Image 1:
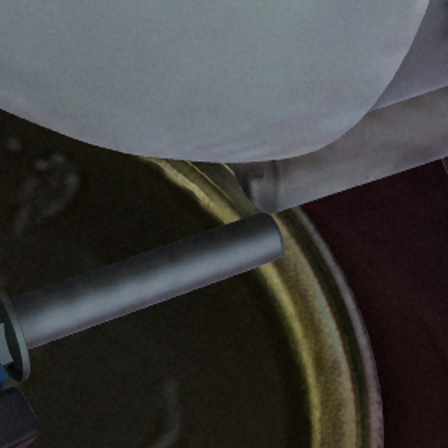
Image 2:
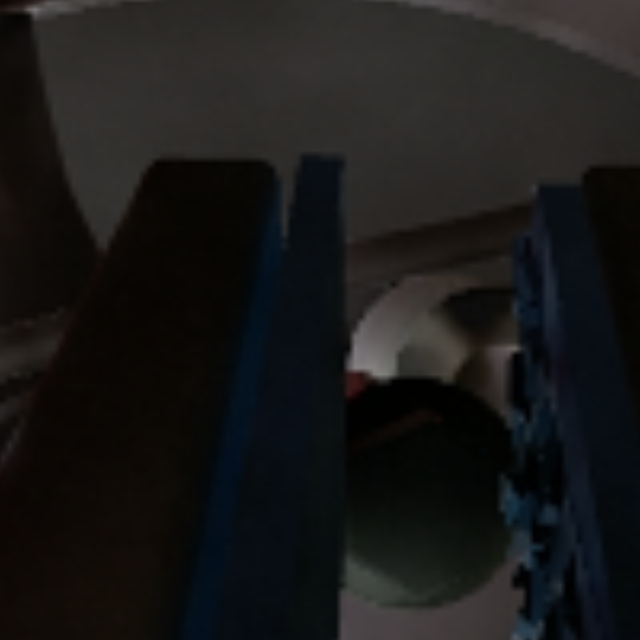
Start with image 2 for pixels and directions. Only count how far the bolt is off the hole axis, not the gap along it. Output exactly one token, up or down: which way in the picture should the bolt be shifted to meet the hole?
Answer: up
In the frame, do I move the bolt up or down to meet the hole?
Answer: up
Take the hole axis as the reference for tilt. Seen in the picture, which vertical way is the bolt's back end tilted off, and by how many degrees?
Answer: Down, 2°
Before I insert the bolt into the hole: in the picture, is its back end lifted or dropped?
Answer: Dropped
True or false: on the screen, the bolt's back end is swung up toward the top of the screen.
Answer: False
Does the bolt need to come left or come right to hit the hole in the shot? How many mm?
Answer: Right, 11 mm
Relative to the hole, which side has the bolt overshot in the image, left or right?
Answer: Left
